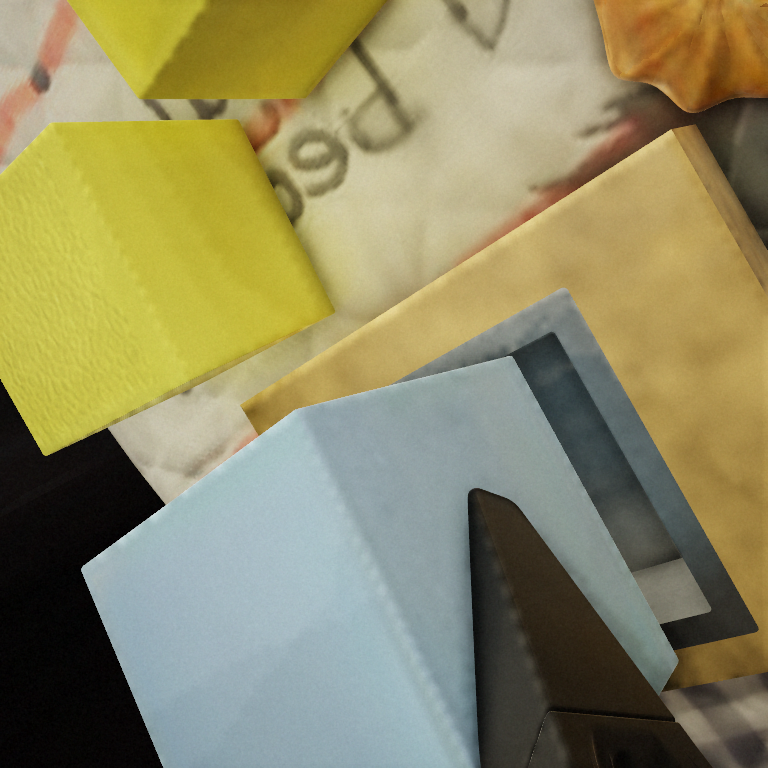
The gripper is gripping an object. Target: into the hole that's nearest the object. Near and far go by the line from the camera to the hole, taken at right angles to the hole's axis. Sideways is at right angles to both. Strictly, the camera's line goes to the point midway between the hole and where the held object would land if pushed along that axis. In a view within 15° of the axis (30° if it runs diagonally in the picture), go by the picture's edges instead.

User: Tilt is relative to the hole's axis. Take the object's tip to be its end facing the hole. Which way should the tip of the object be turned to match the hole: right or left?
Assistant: Left
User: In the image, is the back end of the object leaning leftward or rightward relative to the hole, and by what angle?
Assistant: Leftward, 12°
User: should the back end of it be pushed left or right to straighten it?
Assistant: right
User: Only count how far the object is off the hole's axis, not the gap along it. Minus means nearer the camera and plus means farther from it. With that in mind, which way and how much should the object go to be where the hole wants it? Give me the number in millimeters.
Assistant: -5 mm
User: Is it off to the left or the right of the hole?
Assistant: left
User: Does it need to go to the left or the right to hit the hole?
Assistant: right
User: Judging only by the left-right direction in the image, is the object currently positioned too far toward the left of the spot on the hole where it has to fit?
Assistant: Yes
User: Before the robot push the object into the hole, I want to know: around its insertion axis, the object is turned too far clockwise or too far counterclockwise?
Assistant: Too far counterclockwise
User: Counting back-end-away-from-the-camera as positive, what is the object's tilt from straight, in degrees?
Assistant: -5 degrees
